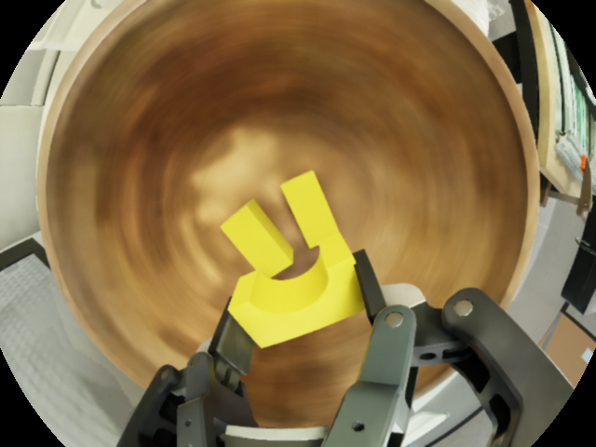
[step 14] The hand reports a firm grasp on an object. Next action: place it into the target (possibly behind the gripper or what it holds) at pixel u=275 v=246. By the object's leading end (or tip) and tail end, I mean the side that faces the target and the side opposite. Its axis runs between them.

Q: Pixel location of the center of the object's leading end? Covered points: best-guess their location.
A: [299, 276]

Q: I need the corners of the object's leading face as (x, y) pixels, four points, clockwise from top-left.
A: [239, 277], [338, 231], [358, 274], [266, 313]

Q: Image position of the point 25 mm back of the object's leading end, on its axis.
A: [301, 305]

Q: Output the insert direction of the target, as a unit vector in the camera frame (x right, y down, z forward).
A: [-0.01, -0.29, 0.96]

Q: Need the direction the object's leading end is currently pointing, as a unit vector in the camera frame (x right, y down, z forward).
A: [-0.03, -0.31, 0.95]

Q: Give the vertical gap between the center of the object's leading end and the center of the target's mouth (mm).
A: 7.2 mm

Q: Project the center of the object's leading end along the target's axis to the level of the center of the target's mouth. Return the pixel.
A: [299, 270]

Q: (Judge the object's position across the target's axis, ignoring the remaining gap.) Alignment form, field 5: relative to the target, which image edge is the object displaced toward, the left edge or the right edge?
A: Right edge

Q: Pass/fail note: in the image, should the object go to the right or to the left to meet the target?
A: To the left

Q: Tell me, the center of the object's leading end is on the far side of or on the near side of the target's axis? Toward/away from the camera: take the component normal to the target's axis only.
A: Far side

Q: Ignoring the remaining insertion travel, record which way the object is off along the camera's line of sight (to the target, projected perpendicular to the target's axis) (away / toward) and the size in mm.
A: Away, 14.2 mm

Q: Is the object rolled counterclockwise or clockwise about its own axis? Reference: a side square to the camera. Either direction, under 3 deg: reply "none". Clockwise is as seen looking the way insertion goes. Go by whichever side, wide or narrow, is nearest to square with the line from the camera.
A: Counterclockwise

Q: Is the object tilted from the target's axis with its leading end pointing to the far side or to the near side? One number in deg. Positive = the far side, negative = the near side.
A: -1

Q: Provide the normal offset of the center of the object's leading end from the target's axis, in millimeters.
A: 20.0 mm
